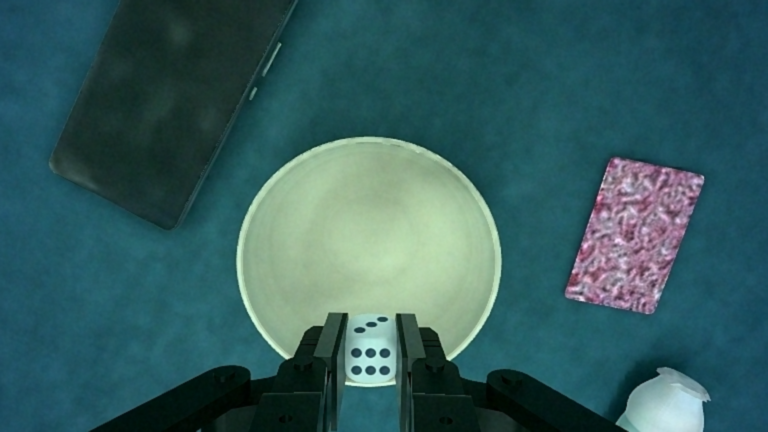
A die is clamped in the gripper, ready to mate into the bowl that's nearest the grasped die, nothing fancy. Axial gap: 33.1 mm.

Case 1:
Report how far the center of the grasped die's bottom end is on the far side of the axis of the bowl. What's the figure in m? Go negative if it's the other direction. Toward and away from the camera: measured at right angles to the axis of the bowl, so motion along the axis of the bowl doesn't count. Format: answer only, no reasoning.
0.0120
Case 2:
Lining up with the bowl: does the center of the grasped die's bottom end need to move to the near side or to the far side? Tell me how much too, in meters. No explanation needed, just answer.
0.0120 m to the near side
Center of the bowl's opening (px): (369, 271)
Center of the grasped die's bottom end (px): (371, 333)
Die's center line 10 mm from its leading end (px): (371, 348)
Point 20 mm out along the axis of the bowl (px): (369, 289)
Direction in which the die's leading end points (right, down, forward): [-0.03, -0.26, 0.97]
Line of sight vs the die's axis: 30°
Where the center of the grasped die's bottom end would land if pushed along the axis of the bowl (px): (372, 296)
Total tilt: 1°
